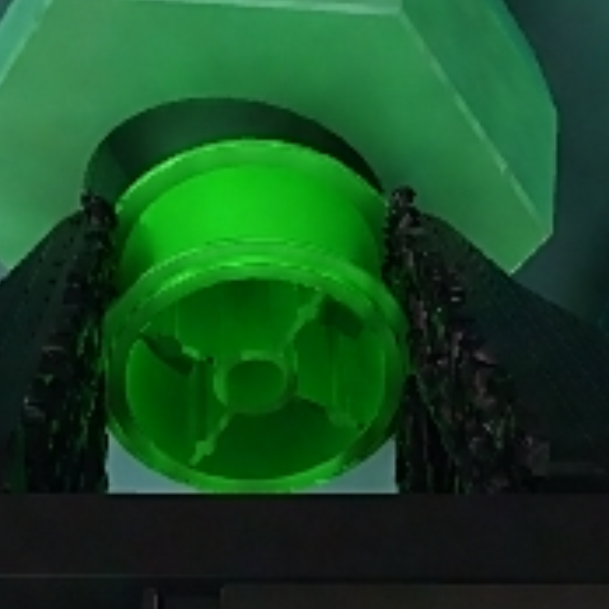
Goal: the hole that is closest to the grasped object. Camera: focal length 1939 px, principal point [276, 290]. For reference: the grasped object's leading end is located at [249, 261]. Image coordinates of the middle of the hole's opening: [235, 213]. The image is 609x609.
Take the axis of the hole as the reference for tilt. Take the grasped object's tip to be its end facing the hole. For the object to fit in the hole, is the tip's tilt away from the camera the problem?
Yes

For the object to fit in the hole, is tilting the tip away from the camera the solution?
No

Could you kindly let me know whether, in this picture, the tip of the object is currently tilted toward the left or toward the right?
The tip is tilted toward the left.

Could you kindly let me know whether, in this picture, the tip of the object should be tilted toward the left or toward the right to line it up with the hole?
The tip should be tilted toward the right.
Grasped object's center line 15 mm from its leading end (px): [253, 343]
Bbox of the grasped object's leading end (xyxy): [97, 132, 399, 377]
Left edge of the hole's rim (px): [82, 184]
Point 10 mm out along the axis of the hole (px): [223, 276]
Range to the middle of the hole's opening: 22.4 cm
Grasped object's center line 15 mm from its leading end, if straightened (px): [230, 361]
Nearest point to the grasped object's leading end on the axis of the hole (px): [226, 259]
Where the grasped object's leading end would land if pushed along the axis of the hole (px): [258, 215]
